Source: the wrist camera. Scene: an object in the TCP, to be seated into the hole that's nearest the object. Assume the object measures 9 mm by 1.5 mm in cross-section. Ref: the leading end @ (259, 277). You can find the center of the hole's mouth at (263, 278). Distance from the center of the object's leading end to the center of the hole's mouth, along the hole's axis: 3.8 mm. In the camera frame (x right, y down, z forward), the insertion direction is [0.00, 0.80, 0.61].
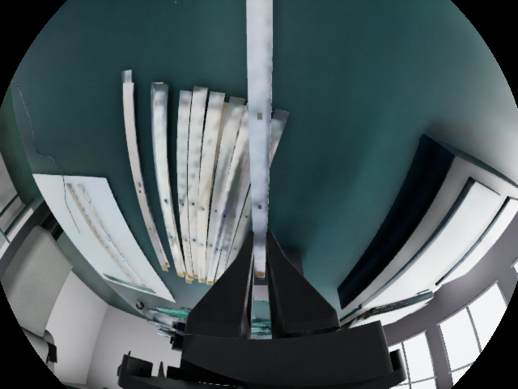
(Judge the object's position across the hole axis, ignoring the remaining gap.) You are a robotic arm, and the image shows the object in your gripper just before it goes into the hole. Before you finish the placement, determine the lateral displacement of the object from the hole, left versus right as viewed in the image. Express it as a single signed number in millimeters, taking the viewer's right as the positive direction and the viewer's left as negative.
-4 mm
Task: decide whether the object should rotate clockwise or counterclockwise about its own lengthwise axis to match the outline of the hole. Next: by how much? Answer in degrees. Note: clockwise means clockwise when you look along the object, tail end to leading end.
Can't tell exactly from this view: probably between 4.0° clockwise and 25.0° counterclockwise. A closer look or another angle would help.
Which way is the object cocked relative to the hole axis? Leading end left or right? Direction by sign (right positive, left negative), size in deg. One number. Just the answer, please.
-0.2
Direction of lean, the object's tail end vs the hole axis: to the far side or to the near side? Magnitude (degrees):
3.4° to the near side
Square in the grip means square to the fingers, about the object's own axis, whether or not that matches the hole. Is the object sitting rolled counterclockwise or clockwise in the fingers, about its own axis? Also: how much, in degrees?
Unclear from this view: probably between 23.0° clockwise and 6.0° counterclockwise. A closer look or another angle would help.
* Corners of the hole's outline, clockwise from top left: (258, 277), (269, 277), (269, 280), (258, 280)
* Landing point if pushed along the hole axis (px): (259, 278)
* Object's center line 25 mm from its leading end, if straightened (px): (259, 263)
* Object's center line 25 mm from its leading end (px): (259, 264)
